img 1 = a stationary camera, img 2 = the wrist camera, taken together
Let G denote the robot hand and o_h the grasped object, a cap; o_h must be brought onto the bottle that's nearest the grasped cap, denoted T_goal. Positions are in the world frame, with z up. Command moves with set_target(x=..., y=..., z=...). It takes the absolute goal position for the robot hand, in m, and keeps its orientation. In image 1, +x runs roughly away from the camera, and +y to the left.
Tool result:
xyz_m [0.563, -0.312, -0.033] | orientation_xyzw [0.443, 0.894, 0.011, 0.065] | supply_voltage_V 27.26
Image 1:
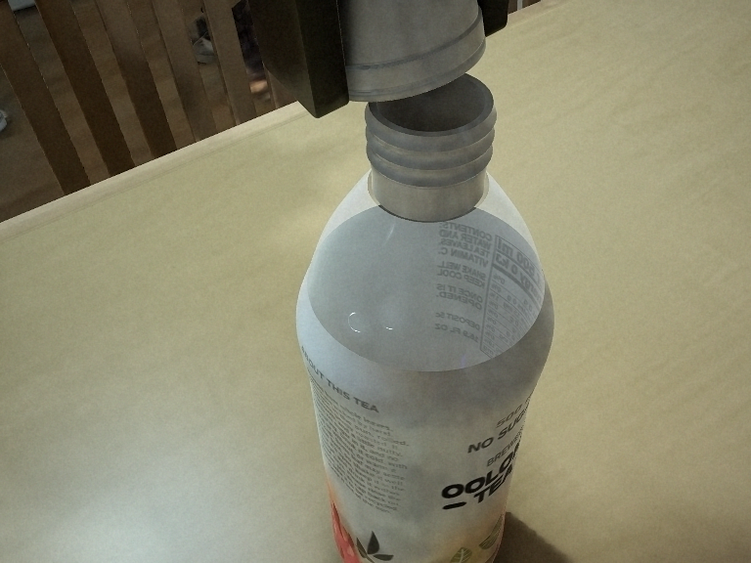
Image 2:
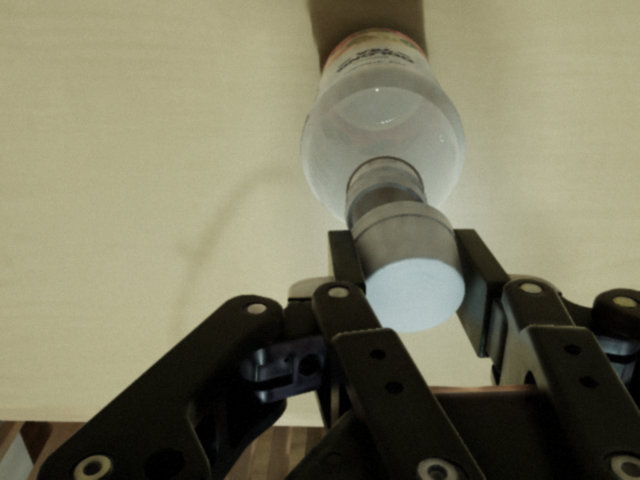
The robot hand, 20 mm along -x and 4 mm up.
set_target(x=0.543, y=-0.312, z=-0.029)
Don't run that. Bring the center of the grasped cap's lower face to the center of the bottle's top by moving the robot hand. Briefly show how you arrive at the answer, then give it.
Now at [0.563, -0.312, -0.033]
Move by [-0.001, -0.006, -0.008]
x: 0.563 - 0.001 = 0.562
y: -0.312 - 0.006 = -0.318
z: -0.033 - 0.008 = -0.041
Answer: set_target(x=0.562, y=-0.318, z=-0.041)
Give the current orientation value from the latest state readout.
[0.443, 0.894, 0.011, 0.065]
